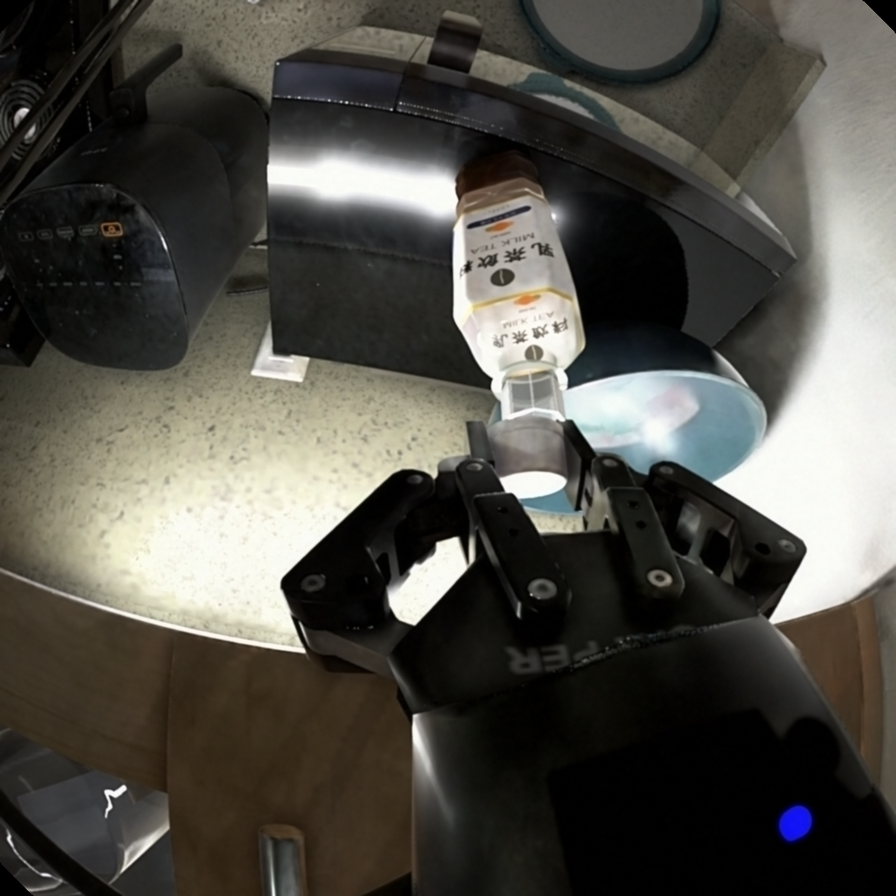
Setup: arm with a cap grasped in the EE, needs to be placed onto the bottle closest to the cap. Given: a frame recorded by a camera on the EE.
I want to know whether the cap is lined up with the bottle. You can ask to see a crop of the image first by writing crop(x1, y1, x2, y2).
crop(430, 340, 610, 520)
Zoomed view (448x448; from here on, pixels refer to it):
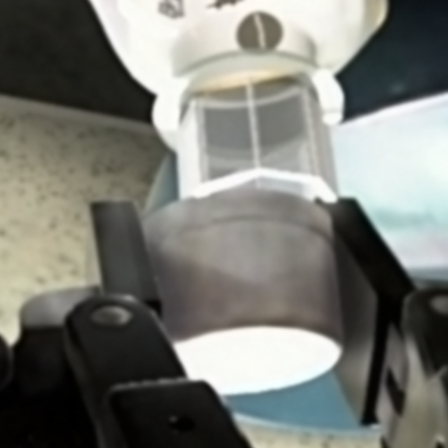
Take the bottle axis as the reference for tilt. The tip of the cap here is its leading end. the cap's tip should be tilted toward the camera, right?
no
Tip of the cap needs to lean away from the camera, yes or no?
Yes
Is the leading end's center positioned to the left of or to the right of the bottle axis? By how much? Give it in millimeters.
Left, 5 mm
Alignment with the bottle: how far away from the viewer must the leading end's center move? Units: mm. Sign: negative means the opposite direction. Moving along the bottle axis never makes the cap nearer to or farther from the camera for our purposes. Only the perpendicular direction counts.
5
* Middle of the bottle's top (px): (261, 214)
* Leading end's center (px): (232, 231)
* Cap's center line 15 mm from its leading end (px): (240, 321)
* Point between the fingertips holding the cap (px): (220, 252)
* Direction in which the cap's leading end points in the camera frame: [-0.02, -0.92, 0.38]
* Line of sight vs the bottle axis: 59°
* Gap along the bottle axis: 6 mm
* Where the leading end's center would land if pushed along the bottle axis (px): (229, 199)
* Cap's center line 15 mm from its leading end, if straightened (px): (238, 316)
